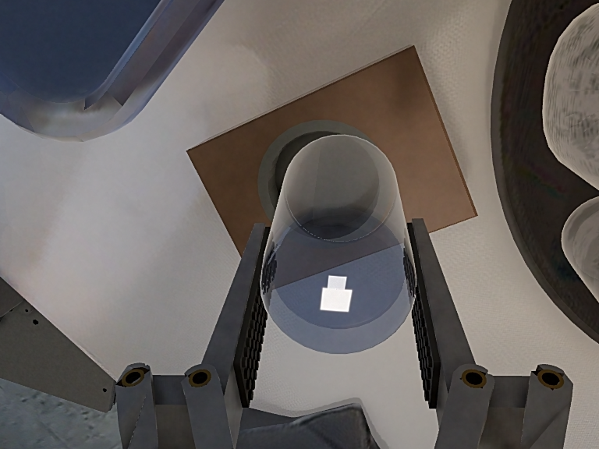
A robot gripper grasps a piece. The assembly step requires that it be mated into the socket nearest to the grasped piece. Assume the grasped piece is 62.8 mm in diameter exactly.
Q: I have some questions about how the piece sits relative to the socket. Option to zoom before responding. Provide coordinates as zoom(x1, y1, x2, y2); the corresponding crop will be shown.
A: zoom(160, 50, 460, 350)
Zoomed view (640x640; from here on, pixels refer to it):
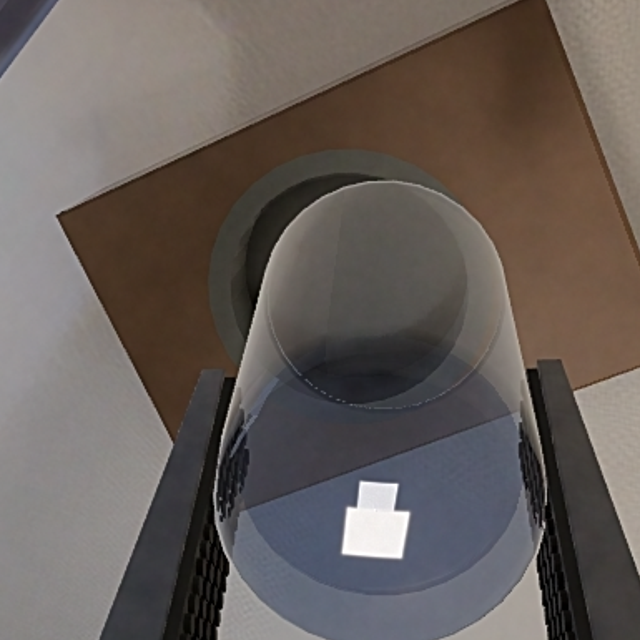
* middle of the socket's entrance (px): (347, 292)
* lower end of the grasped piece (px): (383, 300)
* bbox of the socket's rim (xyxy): [231, 173, 468, 403]
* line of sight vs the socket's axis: 16.3 degrees
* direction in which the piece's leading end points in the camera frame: [0.08, -0.34, 0.94]
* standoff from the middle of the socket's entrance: 7 mm
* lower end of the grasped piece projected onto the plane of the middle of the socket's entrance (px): (385, 292)
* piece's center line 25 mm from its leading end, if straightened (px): (376, 328)
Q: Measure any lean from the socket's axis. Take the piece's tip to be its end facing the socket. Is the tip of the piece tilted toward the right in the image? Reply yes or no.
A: no
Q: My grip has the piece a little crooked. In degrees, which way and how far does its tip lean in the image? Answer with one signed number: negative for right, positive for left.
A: 3.4°
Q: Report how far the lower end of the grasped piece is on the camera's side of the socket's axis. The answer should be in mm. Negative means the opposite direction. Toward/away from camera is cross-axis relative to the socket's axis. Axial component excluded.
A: 3
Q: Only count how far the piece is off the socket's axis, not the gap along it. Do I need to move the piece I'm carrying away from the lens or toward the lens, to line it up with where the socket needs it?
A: I need to move it away from the lens.
